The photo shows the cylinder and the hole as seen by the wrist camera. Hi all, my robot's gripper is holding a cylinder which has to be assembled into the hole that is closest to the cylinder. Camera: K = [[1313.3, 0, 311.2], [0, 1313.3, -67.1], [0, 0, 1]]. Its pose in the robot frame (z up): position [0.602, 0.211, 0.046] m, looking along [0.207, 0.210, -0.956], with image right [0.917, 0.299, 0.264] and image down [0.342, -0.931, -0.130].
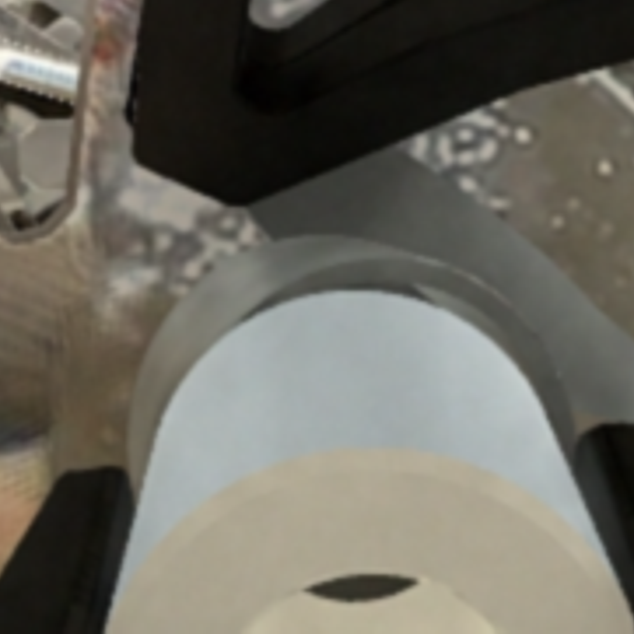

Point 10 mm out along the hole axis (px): (419, 513)
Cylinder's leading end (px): (353, 484)

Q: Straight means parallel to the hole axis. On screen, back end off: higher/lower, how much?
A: Lower, 11°

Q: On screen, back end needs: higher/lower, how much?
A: Higher, 11°

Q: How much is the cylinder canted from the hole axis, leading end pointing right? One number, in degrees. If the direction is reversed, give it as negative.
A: 15

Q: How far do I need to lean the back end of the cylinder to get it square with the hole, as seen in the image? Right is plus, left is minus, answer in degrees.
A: 15°

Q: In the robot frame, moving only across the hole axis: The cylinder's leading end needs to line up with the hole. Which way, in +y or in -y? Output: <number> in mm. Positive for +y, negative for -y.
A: -0.1
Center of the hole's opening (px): (381, 481)

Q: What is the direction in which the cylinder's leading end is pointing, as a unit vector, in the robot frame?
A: [0.19, 0.25, -0.95]

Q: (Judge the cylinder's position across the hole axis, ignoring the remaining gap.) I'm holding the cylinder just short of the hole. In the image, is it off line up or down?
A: up

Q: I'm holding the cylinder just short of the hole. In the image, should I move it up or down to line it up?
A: down

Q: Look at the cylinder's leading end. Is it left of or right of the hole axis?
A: Left

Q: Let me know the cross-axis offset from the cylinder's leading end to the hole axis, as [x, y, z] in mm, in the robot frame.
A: [4.7, -0.1, 0.0]
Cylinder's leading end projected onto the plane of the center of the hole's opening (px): (334, 466)
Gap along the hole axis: 6.0 mm
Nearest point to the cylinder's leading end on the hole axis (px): (403, 500)
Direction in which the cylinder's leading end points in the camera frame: [0.00, -0.05, 1.00]
